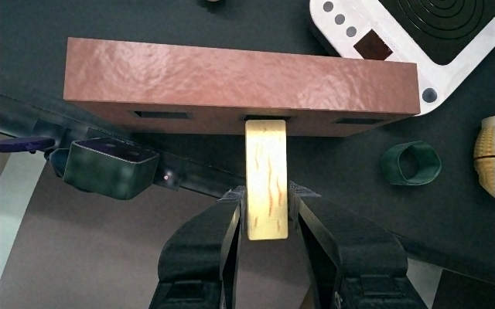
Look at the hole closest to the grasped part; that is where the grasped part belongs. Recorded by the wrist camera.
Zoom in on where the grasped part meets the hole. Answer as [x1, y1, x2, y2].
[160, 100, 340, 280]
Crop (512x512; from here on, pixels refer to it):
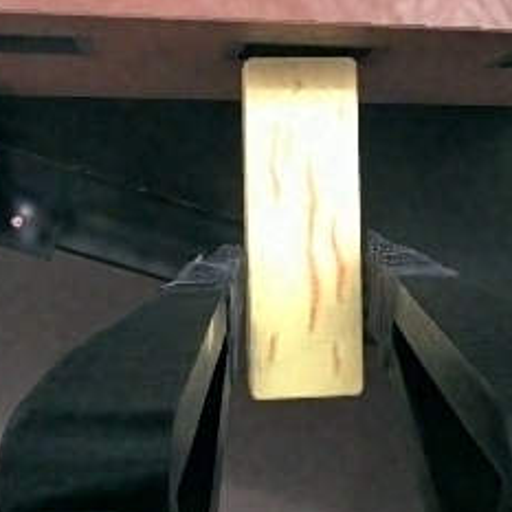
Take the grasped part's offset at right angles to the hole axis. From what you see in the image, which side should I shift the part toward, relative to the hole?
The right
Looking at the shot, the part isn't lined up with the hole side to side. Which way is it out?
Left
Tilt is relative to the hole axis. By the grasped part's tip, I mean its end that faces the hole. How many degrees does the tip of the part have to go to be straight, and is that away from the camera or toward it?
5°, away from the camera
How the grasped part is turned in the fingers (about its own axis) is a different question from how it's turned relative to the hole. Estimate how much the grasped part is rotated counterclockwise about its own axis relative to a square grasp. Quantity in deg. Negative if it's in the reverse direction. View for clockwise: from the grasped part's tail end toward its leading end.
-6
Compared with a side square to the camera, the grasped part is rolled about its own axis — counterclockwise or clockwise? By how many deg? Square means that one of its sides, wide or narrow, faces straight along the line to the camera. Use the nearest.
clockwise, 9°
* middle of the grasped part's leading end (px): (297, 60)
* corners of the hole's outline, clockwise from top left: (244, 43), (375, 48), (357, 62), (237, 59)
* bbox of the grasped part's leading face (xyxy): [241, 56, 356, 63]
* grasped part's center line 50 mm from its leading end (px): (302, 278)
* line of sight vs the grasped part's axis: 81°
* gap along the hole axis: 1.3 mm
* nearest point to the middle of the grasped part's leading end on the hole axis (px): (304, 59)
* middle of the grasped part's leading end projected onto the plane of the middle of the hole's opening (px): (297, 54)
